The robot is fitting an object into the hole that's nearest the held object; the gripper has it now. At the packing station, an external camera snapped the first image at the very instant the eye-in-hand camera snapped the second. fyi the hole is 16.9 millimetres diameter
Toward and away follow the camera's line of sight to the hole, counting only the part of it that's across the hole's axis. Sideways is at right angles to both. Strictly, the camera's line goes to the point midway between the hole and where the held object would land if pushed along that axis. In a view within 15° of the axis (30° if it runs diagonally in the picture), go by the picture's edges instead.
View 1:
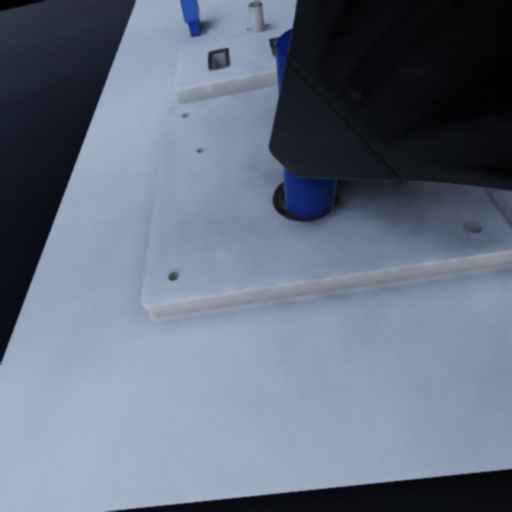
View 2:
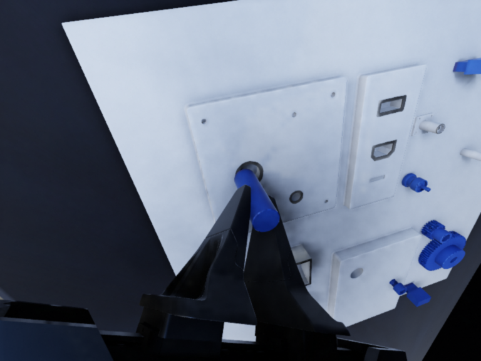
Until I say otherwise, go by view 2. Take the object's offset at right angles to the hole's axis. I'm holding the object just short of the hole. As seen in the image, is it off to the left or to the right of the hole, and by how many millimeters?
To the left, 4.3 mm

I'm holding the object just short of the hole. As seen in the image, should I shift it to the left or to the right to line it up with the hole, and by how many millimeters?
To the right, 4.3 mm

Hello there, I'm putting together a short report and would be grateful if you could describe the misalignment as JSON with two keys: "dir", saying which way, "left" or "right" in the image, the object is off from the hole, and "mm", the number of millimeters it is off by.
{"dir": "left", "mm": 4.3}

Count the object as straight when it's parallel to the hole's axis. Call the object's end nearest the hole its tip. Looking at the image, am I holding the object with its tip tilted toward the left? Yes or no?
No

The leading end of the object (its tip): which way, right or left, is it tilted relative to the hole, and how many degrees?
Right, 2°

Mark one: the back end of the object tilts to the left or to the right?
left
